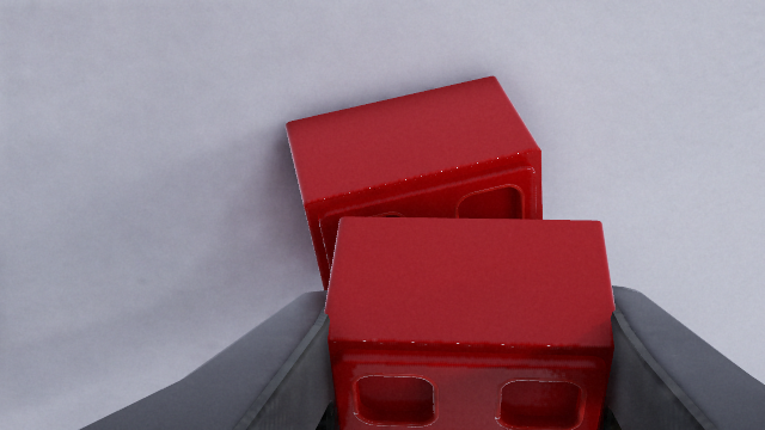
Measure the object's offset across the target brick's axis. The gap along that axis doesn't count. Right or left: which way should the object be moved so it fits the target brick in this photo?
left
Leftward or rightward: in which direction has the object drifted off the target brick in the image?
Rightward
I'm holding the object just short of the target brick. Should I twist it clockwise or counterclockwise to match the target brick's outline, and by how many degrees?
Counterclockwise, 4 degrees.
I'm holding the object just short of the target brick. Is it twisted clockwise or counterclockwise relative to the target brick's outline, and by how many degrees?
Clockwise, 4 degrees.
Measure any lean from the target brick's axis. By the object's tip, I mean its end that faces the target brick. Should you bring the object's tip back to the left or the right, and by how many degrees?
The left, 17°
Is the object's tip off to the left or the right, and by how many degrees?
The right, 17°
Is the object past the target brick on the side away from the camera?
Yes
